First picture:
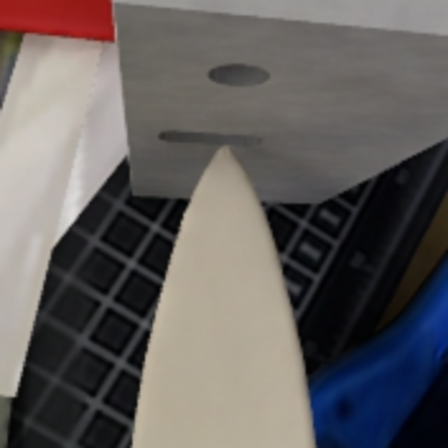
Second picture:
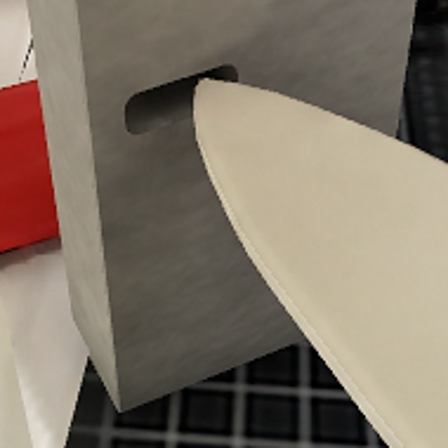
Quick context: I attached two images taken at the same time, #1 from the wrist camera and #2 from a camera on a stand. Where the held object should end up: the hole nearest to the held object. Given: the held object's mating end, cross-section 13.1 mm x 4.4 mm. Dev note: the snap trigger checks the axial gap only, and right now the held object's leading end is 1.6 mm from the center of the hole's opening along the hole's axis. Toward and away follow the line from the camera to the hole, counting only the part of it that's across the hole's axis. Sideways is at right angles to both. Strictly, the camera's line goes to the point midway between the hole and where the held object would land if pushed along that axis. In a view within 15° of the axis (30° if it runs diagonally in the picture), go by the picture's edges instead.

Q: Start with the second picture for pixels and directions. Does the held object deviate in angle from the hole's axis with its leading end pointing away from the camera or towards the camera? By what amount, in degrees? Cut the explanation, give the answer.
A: away, 12°
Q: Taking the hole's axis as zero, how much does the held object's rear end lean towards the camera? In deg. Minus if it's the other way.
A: +12
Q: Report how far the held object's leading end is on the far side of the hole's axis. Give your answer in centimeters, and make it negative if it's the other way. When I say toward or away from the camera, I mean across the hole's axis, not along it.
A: -0.07
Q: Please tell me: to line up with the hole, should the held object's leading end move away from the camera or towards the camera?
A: away
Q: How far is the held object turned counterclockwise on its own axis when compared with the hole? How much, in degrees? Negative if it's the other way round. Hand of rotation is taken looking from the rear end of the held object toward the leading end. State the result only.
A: +8
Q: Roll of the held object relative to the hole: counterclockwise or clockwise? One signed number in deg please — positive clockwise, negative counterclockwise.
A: -8
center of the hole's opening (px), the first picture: (211,138)
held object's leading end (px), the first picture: (225,147)
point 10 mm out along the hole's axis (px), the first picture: (209,206)
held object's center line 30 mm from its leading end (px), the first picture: (224,359)
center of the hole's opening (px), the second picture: (182,99)
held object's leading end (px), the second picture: (202,90)
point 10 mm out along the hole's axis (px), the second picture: (219,148)
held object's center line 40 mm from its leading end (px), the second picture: (391,252)
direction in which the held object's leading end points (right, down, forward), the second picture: [-0.36, -0.42, 0.84]
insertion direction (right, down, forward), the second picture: [-0.39, -0.60, 0.70]
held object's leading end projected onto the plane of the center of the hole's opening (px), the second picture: (196,83)
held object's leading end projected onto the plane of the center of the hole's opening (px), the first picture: (225,136)
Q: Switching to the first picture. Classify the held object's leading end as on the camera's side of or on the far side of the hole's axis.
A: camera's side
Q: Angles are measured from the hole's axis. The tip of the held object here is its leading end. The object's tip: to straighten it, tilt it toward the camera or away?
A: Toward, by 13°.
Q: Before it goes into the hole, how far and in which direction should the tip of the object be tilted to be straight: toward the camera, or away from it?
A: 13° toward the camera
